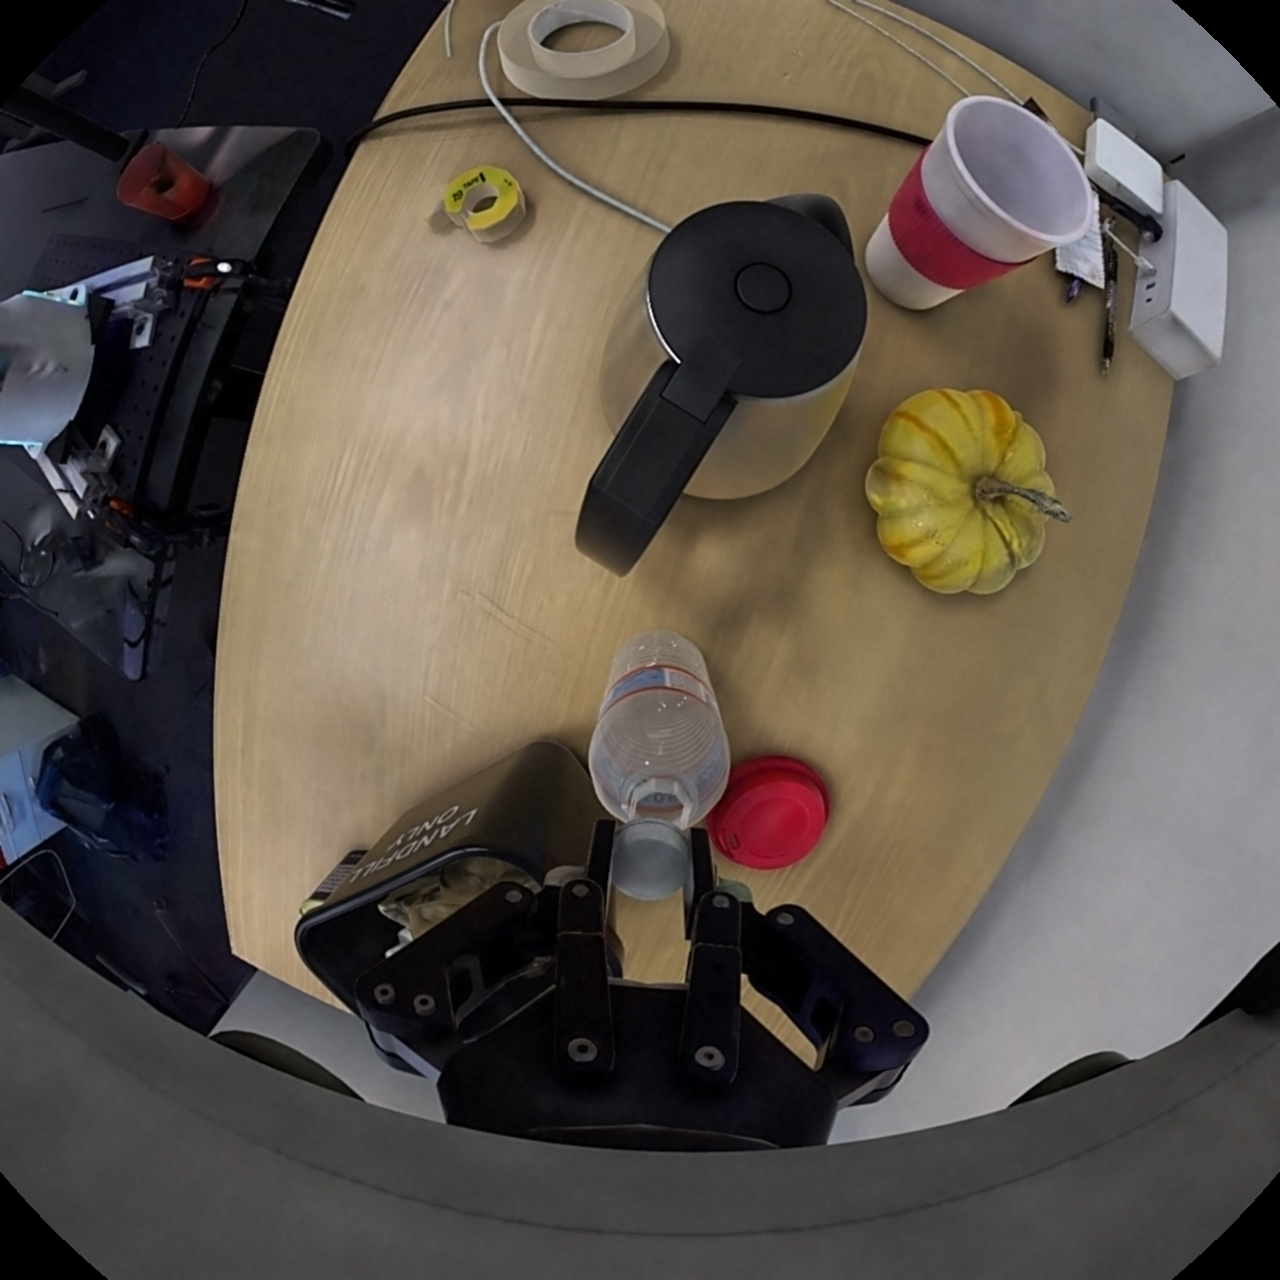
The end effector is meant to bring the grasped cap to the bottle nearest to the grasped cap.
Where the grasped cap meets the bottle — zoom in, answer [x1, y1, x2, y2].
[580, 750, 720, 890]
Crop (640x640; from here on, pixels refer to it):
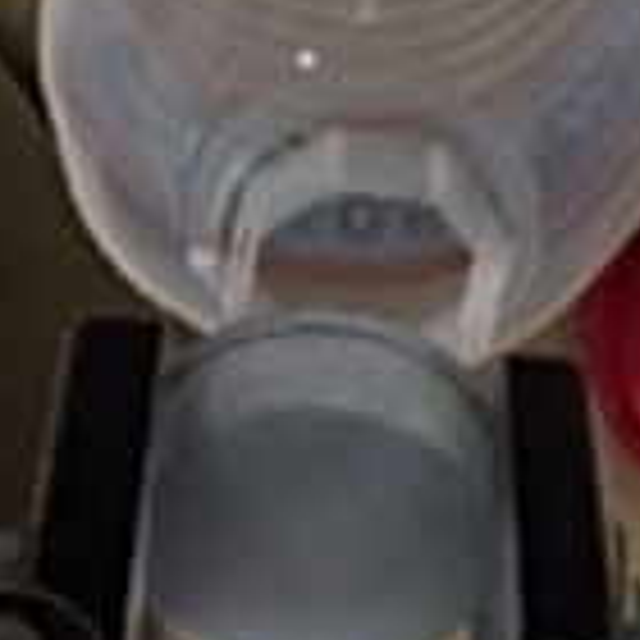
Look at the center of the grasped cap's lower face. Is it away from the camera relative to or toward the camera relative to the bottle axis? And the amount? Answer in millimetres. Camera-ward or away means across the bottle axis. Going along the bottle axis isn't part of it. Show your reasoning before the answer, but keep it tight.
Leading end at [317, 460], bottle at [364, 296]
Gap along the axis ≈ 16.4 mm
Pushed straight on, it lands at [321, 351]
Its miss has a component of 55.3 px away from the camera
Scale that way ≈ 10.11 px/mm
Offset = 55.3 / 10.11 = 5.5 mm
So: away, 5.5 mm
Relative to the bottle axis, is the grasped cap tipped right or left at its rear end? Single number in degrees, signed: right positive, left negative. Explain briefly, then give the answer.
Leading end at [317, 460]
10 mm back along its center line: [314, 535]
If it were straight, that would be at [315, 534]
The difference has a component of 1.6 px left
At about 13.4 px/mm, that's 1.6 / 13.4 = 0.1 mm
Its rear end leans asin(0.1 / 10) = 1° that way, so its leading end points right
So: -1
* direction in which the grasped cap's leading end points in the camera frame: [0.04, -0.25, 0.97]
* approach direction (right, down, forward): [0.03, -0.23, 0.97]
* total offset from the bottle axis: 6.5 mm
